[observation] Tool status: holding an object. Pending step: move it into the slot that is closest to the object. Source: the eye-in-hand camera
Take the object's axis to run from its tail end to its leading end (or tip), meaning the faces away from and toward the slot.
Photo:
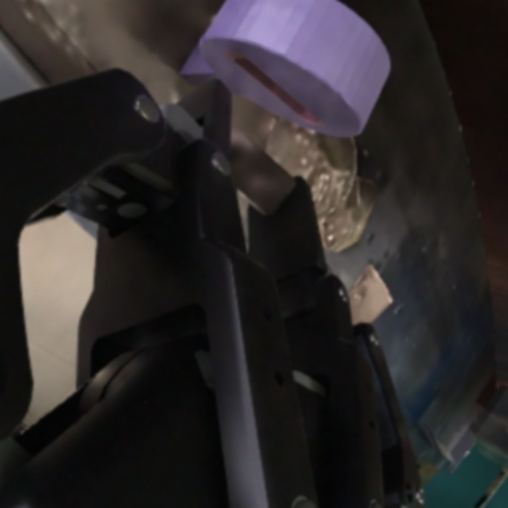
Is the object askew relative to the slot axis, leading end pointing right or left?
Right
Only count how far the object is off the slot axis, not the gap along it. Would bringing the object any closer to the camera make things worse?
Yes
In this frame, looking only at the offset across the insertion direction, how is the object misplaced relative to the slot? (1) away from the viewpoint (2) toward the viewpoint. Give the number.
2
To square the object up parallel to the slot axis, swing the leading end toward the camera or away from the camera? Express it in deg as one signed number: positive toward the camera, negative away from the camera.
+4
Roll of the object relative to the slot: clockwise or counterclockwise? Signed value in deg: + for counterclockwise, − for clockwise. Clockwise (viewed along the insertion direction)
+28
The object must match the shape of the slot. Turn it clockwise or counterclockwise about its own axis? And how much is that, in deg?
Clockwise, 28°
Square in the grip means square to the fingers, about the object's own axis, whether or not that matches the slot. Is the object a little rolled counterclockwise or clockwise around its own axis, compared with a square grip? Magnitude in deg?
Counterclockwise, 25°
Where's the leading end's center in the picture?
[250, 142]
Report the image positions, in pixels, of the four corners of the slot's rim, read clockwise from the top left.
[230, 58], [246, 58], [320, 122], [303, 118]
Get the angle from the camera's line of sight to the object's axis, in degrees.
77°
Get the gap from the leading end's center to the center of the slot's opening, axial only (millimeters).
21.3 mm
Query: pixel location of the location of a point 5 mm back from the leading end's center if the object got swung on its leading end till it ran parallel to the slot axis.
[242, 156]
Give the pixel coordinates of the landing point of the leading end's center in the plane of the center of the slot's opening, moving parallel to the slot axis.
[281, 84]
